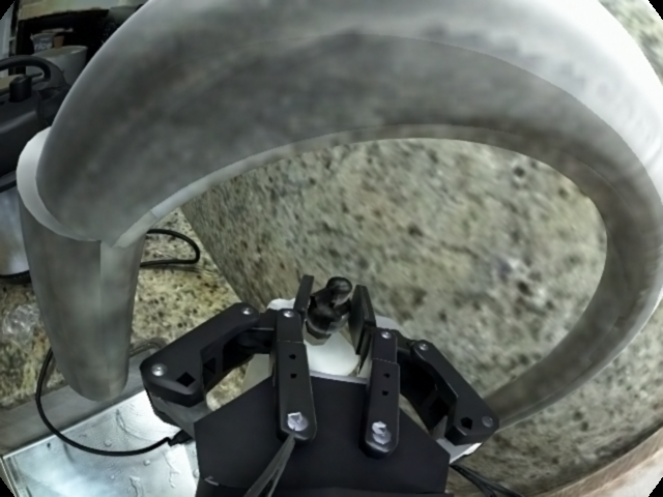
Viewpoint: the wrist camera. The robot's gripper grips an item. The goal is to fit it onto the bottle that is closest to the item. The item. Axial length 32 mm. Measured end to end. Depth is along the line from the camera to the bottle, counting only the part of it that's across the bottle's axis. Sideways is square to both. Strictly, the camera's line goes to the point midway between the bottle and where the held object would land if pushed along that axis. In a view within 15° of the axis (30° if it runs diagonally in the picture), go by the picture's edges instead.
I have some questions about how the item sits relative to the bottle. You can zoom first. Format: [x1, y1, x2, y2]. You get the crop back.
[260, 270, 370, 380]
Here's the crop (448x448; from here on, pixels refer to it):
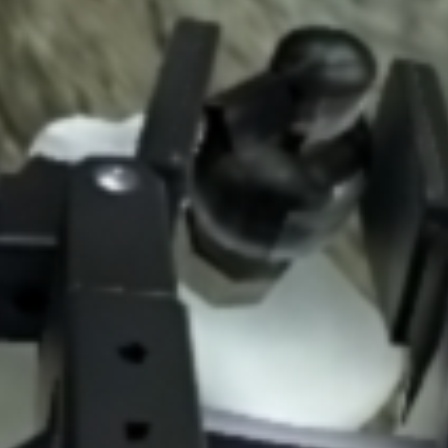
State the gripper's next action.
Tilt the item's upper end 7 deg right, pivoting on its lower end. Then guide it straight on.
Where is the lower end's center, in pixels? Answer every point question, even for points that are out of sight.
(269, 196)
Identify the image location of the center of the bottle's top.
(242, 229)
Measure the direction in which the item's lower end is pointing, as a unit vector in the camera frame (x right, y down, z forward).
[-0.26, 0.76, 0.59]
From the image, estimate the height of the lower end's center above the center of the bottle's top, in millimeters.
10.6
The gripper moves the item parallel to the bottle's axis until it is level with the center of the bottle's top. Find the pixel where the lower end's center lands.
(245, 231)
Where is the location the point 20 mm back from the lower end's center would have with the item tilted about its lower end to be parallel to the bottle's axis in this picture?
(321, 119)
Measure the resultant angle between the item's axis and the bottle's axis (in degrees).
7
